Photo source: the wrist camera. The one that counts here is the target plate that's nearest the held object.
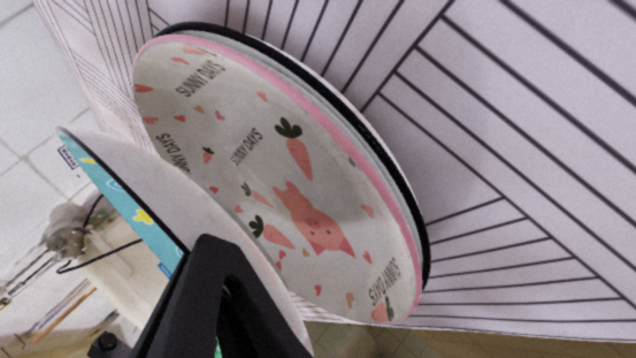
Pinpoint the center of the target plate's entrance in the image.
(250, 211)

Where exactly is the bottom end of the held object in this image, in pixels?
(222, 241)

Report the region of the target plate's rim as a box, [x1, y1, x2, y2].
[134, 46, 412, 320]

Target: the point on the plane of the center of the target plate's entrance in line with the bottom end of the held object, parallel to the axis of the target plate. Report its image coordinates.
(247, 215)

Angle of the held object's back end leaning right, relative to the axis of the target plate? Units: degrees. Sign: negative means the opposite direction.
-4

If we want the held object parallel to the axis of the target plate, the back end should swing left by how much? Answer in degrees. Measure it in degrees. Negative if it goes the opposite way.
-4

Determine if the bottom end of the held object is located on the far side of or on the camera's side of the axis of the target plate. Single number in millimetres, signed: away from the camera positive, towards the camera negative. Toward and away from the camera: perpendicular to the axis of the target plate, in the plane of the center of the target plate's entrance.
9.0

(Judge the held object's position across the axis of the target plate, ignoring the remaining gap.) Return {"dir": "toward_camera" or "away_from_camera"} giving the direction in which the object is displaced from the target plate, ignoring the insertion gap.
{"dir": "away_from_camera"}
